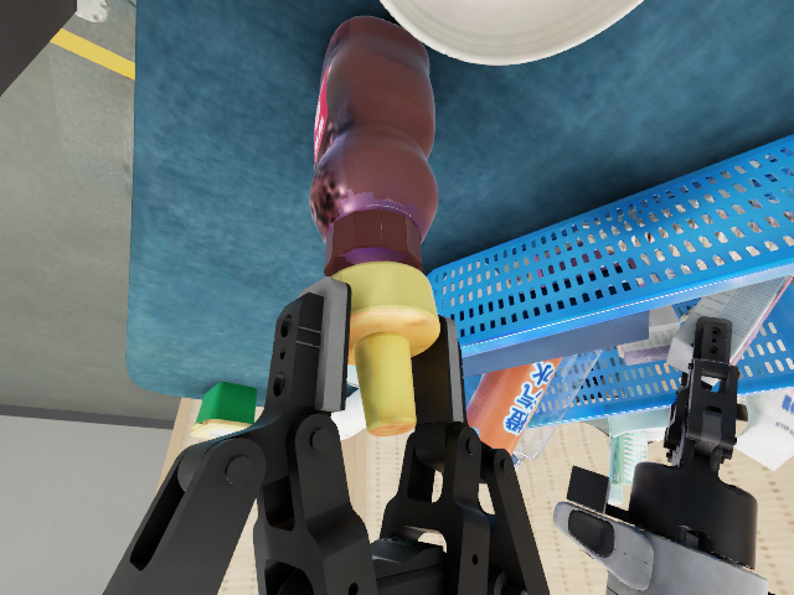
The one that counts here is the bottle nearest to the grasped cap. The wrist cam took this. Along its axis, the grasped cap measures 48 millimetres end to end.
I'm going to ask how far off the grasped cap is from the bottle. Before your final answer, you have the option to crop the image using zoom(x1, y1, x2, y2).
zoom(200, 170, 490, 460)
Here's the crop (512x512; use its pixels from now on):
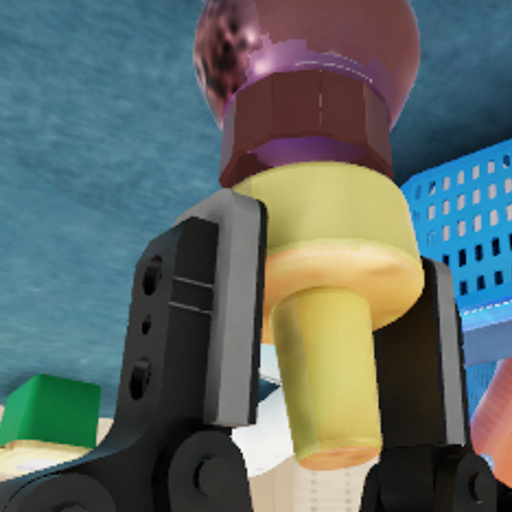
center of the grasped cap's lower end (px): [307, 220]
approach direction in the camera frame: [-0.03, -0.85, 0.53]
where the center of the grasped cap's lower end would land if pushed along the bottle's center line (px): [307, 199]
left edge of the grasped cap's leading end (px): [205, 229]

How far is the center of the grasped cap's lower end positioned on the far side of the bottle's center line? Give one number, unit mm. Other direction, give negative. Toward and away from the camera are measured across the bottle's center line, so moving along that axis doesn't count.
4
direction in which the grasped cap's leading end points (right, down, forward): [-0.14, -0.84, 0.53]
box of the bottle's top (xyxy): [220, 131, 393, 232]

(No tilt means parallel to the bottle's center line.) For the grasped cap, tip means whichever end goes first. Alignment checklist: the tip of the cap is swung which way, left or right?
left

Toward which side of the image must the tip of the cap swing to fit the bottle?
Right
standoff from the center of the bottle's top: 5 mm
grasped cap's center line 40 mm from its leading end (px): [333, 413]
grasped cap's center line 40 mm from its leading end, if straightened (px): [307, 416]
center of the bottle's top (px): [307, 187]
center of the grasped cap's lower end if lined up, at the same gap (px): [307, 208]

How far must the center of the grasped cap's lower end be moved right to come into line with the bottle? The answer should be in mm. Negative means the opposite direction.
0
